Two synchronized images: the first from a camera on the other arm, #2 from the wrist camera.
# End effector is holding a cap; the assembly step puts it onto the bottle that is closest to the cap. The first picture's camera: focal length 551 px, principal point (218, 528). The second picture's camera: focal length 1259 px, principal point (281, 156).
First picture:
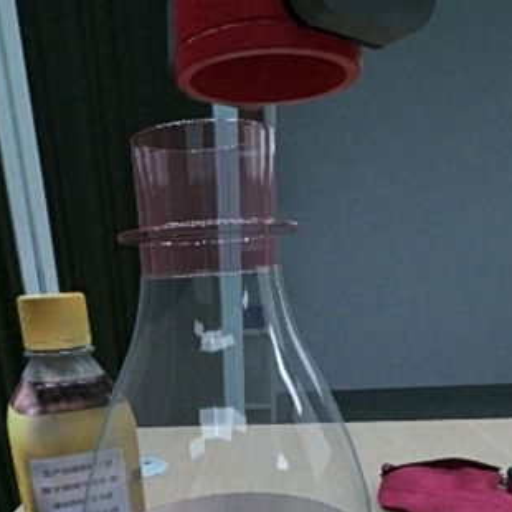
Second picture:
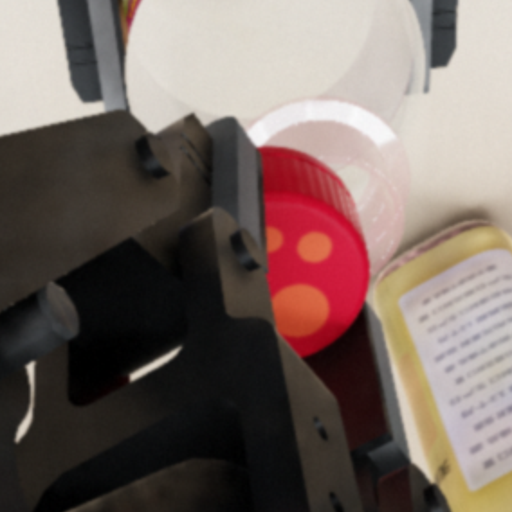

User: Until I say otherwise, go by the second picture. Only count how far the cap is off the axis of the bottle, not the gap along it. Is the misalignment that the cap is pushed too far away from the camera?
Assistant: No
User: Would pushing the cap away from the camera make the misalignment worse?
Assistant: No
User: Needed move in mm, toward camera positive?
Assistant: -5 mm
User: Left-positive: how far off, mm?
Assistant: 10 mm
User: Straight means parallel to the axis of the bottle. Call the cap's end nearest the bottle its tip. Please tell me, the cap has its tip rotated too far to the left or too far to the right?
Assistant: Too far to the right.
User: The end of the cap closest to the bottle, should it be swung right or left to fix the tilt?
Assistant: It should be swung left.
